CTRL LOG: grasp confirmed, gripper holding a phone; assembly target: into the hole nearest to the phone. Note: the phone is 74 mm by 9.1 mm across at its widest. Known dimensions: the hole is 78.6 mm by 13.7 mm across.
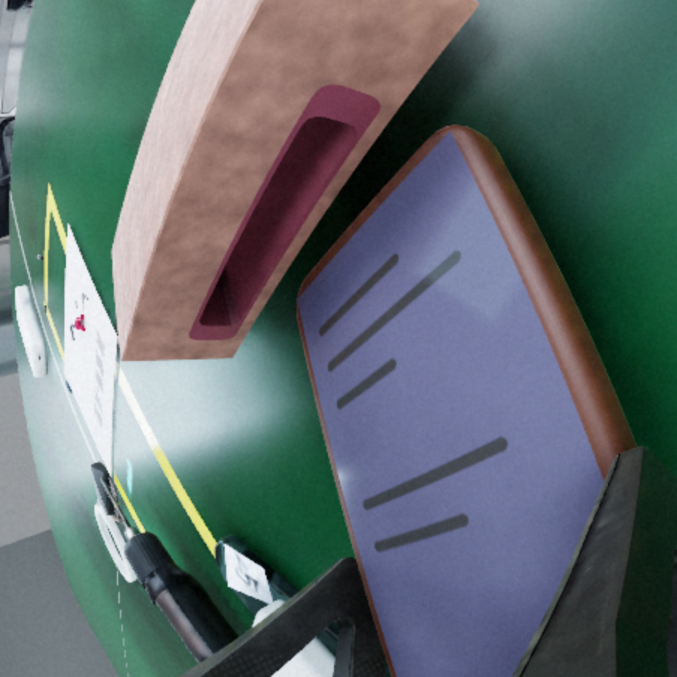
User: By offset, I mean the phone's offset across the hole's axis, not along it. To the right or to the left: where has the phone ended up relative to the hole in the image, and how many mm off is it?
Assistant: To the right, 27.9 mm

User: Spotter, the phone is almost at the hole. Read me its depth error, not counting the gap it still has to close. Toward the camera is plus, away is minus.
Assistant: +1.6 mm

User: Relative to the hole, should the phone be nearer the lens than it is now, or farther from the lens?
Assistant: Farther

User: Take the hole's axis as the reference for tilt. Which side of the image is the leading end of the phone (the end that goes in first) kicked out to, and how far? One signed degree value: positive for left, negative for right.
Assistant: -5.8°

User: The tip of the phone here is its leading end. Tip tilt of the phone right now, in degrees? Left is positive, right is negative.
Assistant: -5.8°
